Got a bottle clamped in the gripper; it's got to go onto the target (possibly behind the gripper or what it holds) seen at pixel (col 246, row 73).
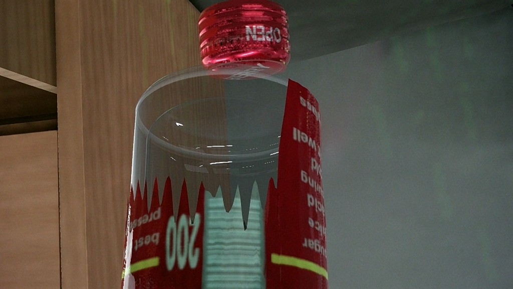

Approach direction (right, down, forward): [-0.07, -0.99, 0.11]
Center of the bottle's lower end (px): (228, 107)

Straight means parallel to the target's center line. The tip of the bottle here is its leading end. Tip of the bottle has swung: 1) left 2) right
2

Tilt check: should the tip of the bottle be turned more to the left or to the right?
left
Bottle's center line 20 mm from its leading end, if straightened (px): (232, 174)
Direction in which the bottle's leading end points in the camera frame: [-0.01, -0.90, 0.44]

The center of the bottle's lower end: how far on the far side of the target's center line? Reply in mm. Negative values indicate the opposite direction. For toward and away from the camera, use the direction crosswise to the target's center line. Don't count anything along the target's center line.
-5.1

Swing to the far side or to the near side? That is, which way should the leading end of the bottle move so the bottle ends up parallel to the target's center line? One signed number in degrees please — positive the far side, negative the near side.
-20

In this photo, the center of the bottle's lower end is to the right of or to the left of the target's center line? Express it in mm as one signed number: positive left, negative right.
6.4

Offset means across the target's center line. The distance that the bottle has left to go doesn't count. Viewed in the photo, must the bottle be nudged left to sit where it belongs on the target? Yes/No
No
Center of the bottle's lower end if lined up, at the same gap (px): (249, 108)
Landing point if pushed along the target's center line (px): (225, 70)
